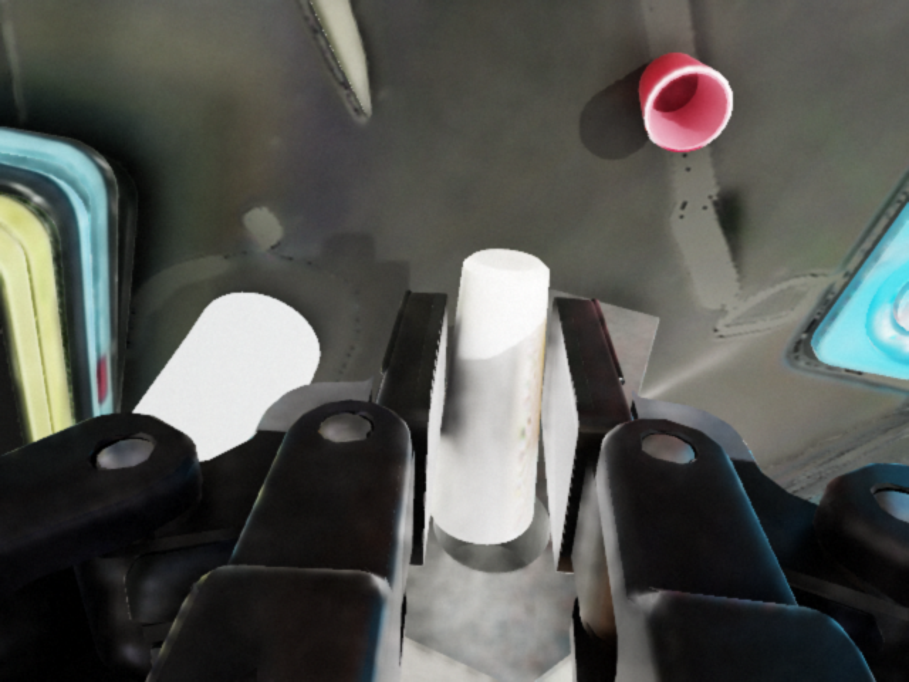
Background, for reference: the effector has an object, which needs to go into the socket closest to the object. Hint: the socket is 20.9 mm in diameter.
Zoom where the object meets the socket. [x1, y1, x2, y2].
[190, 142, 730, 682]
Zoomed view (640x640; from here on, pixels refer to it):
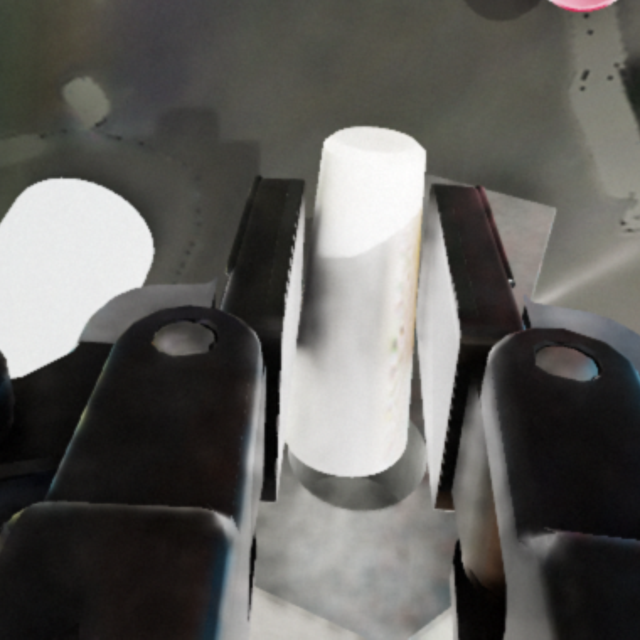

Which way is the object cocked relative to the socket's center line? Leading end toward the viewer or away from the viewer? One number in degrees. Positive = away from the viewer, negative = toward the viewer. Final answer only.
-11.6

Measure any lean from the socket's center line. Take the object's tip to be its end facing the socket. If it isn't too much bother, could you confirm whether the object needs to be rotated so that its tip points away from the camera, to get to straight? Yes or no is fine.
Yes

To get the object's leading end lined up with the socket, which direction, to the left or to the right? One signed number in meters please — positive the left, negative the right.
-0.002

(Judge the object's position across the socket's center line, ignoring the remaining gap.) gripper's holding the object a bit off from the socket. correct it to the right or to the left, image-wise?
to the right

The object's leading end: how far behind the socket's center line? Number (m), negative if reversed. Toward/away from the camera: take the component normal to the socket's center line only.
-0.002

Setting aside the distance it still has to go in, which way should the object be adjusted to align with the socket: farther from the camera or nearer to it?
Farther

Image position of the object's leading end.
(344, 435)

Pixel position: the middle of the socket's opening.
(357, 450)

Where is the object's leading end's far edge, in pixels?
(348, 398)

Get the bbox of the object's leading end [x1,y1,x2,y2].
[283, 397, 406, 478]

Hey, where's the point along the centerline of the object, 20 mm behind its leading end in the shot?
(357, 316)

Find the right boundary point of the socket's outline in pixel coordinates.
(427, 458)

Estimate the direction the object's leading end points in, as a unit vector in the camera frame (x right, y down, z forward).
[-0.07, 0.90, 0.42]

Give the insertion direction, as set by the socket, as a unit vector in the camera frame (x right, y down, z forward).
[-0.04, 0.80, 0.60]

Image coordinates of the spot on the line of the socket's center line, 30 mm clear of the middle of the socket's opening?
(374, 300)

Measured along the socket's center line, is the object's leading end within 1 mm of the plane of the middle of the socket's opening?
No

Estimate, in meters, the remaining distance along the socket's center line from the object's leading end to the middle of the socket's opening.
0.006 m

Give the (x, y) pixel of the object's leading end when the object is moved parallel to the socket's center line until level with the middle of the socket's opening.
(342, 460)
